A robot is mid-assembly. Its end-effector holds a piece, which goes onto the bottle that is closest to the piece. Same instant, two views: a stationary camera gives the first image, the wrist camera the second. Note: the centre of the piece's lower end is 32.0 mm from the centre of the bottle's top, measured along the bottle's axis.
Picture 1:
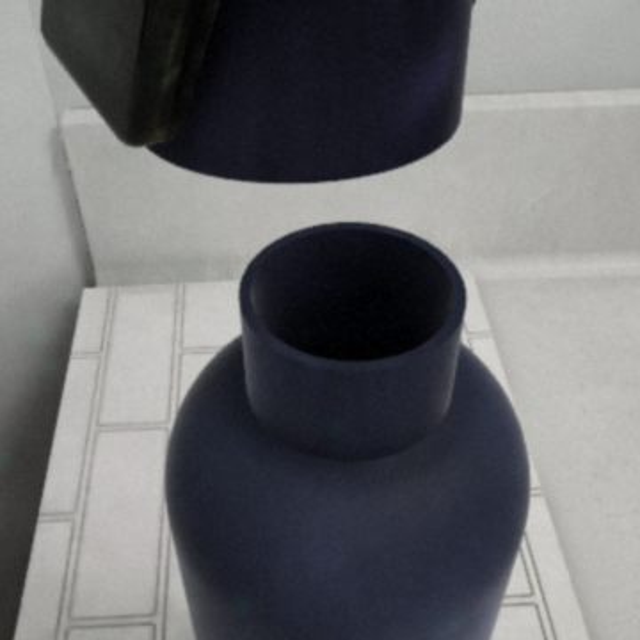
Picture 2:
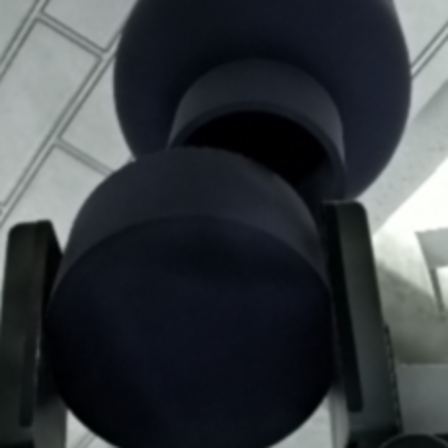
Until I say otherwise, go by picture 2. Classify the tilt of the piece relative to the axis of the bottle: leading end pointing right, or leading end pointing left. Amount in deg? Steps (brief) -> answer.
Leading end at (194, 264)
20 mm back along its center line: (192, 327)
If it were straight, that would be at (180, 340)
The difference has a component of 10.7 px right
At about 6.75 px/mm, that's 10.7 / 6.75 = 1.6 mm
Its rear end leans asin(1.6 / 20) = 5° that way, so its leading end points left
=> Left, 5 deg
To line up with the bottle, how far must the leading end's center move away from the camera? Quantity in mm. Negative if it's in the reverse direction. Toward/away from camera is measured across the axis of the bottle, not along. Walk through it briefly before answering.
Picture 2: leading end at (194, 264), bottle at (253, 185)
Picture 1: leading end at (296, 118), bottle at (351, 289)
Let g be the gap along the axis, d the offset away from picture 2's camera, and s the offset to the right in picture 2
s ≈ -8.5 mm
In picture 2 it looks 14.1 mm out along the axis: 0.5 g + 0.87 d + 0.04 s = 14.1
In picture 1 it looks 22.1 mm out along the axis: 0.76 g - 0.53 d + 0.37 s = 22.1
Solving: g = 32.0 mm, d = -1.8 mm
=> 1.8
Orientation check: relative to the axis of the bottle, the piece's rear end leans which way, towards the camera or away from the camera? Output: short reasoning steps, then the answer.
Leading end at (194, 264)
20 mm back along its center line: (192, 327)
If it were straight, that would be at (180, 340)
The difference has a component of 13.7 px towards the camera
At about 5.17 px/mm, that's 13.7 / 5.17 = 2.6 mm
Its rear end leans asin(2.6 / 20) = 7° that way, so its leading end points away from the camera
=> Towards
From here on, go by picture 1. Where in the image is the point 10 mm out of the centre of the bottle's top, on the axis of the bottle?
(353, 239)
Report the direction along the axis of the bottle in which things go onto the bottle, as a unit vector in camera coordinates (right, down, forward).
[0.03, 0.71, 0.71]
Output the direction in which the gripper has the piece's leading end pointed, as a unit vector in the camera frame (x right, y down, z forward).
[0.03, 0.81, 0.59]
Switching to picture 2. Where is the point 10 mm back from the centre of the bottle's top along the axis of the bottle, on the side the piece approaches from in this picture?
(250, 211)
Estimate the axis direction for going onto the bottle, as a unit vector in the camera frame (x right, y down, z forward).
[0.14, -0.53, 0.84]
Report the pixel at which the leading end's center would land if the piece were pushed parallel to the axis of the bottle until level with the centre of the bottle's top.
(211, 171)
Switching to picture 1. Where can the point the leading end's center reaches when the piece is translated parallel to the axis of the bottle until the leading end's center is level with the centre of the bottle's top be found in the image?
(300, 301)
